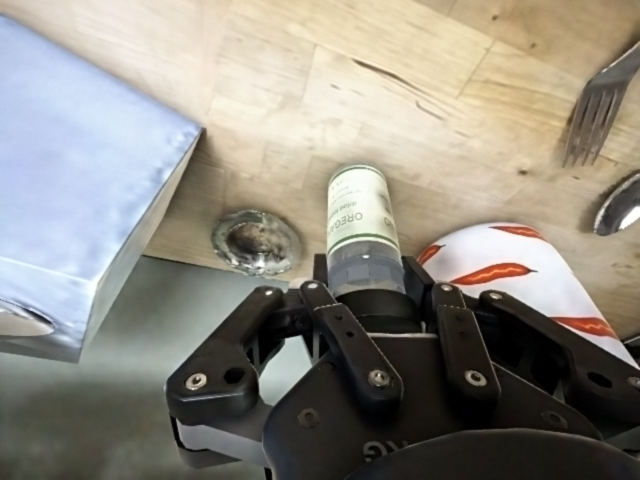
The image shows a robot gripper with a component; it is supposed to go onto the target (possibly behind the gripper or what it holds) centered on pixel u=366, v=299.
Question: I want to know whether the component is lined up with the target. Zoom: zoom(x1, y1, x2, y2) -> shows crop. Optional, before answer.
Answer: zoom(290, 190, 450, 350)
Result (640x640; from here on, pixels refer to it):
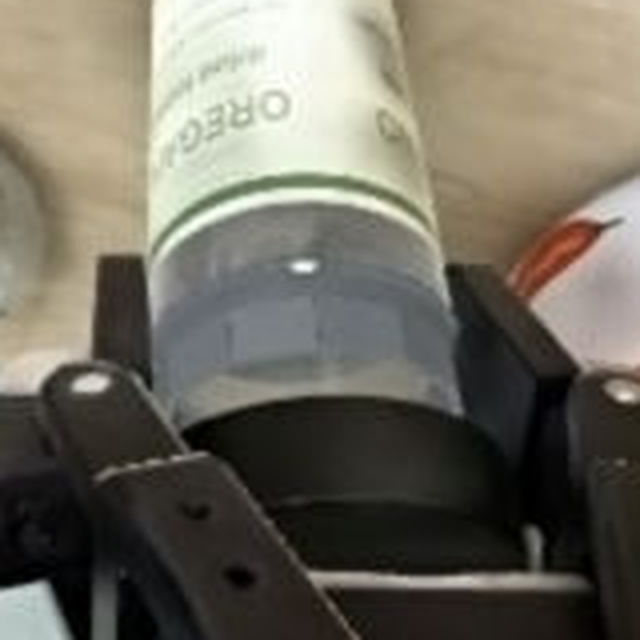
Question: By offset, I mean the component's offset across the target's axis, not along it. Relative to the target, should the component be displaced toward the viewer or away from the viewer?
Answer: Away from the viewer
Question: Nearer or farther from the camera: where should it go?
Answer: farther
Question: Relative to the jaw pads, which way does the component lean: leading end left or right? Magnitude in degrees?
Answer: right, 0.2°
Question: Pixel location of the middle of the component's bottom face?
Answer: (316, 493)
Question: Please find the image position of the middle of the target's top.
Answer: (307, 436)
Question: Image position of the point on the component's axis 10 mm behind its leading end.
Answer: (325, 565)
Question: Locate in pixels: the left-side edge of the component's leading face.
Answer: (130, 508)
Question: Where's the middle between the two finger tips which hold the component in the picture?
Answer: (285, 311)
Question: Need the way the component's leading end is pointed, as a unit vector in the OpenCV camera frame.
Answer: [0.00, -0.75, 0.66]
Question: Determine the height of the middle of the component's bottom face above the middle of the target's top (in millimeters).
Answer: 10.6 mm
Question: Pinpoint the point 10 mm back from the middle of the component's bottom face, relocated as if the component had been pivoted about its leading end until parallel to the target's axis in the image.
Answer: (324, 564)
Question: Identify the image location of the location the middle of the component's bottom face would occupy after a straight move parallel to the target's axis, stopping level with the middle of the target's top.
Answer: (308, 423)
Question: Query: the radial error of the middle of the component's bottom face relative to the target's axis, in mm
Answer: 3.5 mm
